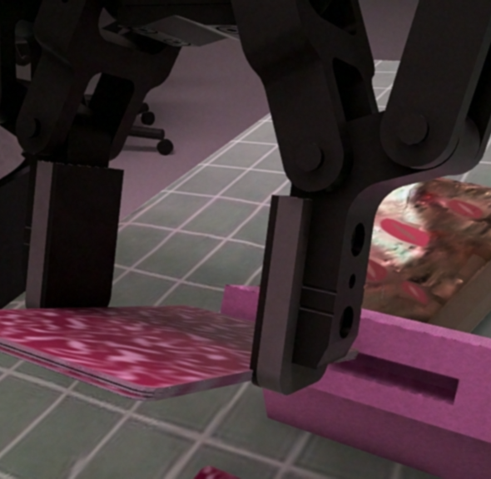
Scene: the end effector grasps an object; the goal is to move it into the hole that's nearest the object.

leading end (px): (268, 329)
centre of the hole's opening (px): (356, 364)
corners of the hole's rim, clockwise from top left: (272, 329), (459, 379), (454, 405), (268, 351)
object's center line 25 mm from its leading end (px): (219, 333)
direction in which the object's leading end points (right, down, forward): [0.50, 0.07, 0.86]
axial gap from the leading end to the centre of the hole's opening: 32 mm
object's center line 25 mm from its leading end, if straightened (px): (219, 331)
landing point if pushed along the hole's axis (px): (317, 326)
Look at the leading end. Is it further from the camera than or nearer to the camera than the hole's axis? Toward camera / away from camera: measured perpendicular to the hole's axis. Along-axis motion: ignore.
further
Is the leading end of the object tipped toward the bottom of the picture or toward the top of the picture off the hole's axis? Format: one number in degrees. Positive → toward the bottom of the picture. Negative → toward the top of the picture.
-1
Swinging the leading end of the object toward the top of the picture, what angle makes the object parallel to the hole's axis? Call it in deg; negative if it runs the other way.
-1
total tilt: 1°
